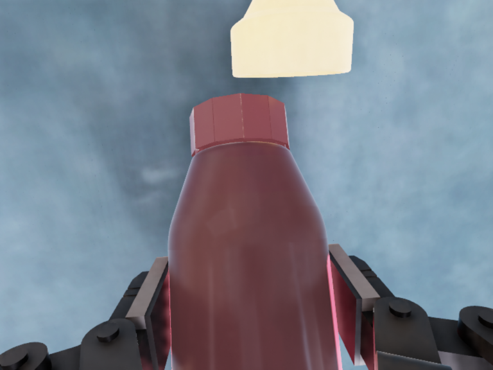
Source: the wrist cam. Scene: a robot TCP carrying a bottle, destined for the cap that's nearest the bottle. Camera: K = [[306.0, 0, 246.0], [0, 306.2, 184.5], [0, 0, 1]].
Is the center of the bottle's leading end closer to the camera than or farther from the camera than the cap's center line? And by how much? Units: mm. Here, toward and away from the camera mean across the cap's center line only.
Can't tell exactly from this view: probably between 8.0 mm closer and 9.0 mm farther. I'd look again from closer, or from another side.
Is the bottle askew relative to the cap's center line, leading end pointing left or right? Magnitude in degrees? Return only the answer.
left, 4°
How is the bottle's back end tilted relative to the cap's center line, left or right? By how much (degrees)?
right, 4°
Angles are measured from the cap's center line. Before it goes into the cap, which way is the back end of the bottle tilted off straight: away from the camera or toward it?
The back end is tilted 26° toward the camera.
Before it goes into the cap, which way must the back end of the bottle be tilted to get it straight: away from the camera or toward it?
The back end must be tilted 26° away from the camera.
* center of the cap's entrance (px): (290, 74)
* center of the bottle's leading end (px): (238, 115)
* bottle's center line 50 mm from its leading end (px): (247, 246)
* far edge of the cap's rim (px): (286, 76)
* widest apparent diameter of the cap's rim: 105 px
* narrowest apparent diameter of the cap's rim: 4 px
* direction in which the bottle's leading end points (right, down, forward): [-0.07, -0.98, 0.16]
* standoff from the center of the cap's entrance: 14.0 mm
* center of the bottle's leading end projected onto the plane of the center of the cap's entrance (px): (236, 76)
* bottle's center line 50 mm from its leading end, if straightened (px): (243, 232)
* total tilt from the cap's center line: 26°
